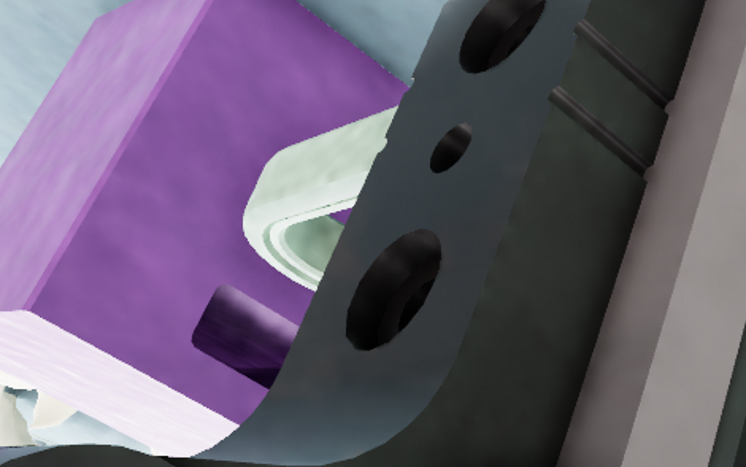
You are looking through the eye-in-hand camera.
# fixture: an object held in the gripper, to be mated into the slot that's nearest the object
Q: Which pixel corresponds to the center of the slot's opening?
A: (285, 358)
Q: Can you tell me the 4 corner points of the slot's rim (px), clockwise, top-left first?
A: (221, 279), (374, 372), (346, 433), (187, 343)
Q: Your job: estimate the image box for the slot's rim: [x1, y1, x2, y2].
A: [187, 279, 374, 433]
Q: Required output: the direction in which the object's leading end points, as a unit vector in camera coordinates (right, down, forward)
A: [-0.71, 0.21, 0.67]
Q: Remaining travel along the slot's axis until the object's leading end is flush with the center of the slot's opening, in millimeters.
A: 16.3 mm
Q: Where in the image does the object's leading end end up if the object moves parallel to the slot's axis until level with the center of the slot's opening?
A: (219, 257)
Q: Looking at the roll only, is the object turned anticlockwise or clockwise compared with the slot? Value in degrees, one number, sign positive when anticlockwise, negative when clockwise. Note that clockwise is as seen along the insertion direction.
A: 1
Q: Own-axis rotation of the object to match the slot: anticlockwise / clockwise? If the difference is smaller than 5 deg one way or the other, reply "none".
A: none
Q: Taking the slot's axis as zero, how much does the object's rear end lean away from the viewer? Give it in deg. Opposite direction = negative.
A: 4
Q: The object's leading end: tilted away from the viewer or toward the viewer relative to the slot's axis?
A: Toward
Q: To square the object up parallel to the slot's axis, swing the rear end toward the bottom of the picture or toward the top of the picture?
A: Down
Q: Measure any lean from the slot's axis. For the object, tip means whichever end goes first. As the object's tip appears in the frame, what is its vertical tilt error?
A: Tip tilted down
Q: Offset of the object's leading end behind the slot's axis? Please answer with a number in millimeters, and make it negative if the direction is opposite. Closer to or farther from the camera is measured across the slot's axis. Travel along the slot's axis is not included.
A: -7.4
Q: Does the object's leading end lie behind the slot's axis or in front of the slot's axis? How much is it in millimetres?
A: In front, 7.4 mm
